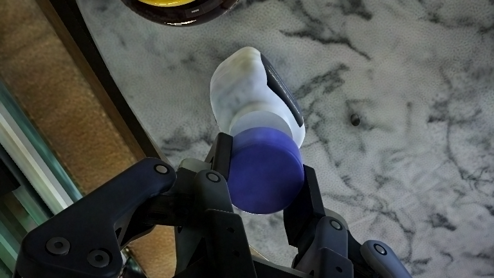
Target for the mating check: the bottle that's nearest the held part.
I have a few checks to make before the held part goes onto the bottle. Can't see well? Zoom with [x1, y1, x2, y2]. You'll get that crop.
[170, 50, 330, 210]
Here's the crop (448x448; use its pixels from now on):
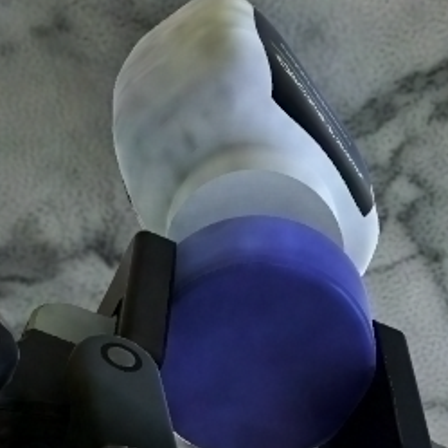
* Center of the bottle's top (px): (254, 258)
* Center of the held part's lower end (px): (255, 319)
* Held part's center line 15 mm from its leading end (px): (258, 366)
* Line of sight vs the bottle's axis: 21 degrees
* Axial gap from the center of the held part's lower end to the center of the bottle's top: 24.2 mm
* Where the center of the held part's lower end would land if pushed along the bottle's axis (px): (252, 267)
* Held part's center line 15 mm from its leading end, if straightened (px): (258, 358)
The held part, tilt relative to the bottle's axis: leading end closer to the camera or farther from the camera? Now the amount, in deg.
Closer, 6 degrees
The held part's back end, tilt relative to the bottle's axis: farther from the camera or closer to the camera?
Farther
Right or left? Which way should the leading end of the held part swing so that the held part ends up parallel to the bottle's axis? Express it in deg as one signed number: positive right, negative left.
-1
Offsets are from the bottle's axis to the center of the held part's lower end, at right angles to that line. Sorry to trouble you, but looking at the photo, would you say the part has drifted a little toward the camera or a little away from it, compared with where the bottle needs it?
away
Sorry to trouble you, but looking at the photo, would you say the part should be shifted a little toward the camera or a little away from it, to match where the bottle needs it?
toward
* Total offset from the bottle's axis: 1.9 mm
